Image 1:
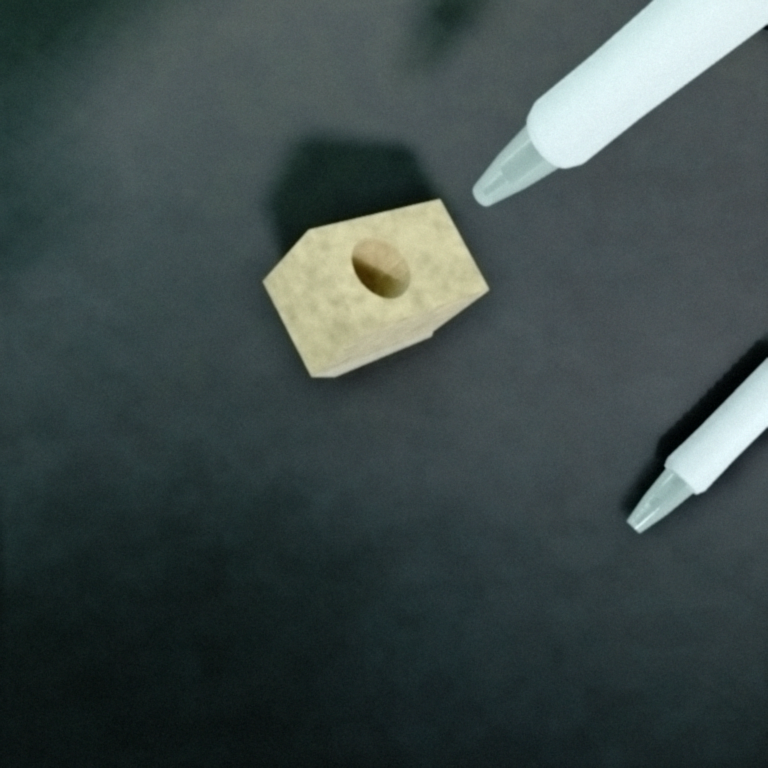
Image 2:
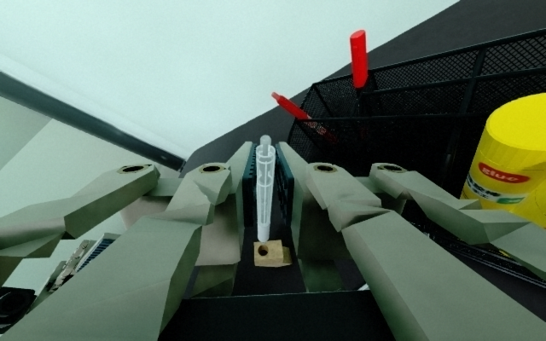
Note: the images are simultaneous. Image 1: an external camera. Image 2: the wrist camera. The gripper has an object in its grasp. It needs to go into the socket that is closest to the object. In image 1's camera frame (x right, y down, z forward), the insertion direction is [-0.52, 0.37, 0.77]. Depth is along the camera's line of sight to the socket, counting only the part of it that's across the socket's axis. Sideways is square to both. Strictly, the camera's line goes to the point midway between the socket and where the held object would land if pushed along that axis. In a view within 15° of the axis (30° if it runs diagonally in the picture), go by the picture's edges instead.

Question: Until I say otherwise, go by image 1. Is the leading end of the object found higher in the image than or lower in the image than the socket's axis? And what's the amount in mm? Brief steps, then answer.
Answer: Leading end at (482, 195), socket at (381, 267)
Gap along the axis ≈ 30.5 mm
Pushed straight in, it lands at (388, 278)
Its miss has a component of 12.5 px toward the bottom of the picture
Scale that way ≈ 5.08 px/mm
Offset = 12.5 / 5.08 = 2.5 mm
So: Lower, 2.5 mm
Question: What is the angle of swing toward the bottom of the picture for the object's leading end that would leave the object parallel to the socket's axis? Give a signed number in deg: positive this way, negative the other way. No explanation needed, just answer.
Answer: 2
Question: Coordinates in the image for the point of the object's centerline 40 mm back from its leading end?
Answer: (671, 41)
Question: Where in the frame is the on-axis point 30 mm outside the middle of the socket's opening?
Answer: (472, 184)
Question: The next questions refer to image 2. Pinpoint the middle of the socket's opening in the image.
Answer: (263, 250)
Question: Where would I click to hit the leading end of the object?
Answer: (263, 242)
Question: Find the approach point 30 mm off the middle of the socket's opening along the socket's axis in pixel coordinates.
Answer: (262, 240)
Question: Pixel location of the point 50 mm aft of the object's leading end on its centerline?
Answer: (263, 223)
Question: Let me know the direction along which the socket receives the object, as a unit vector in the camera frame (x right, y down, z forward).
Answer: [-0.03, 0.71, 0.71]
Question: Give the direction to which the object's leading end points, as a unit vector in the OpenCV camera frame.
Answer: [-0.05, 0.69, 0.72]
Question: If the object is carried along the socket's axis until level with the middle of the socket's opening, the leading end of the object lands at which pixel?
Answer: (263, 252)
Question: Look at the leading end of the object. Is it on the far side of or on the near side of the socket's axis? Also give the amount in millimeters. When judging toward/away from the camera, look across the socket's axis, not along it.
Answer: Near side, 2.5 mm
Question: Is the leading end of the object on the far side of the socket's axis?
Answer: No
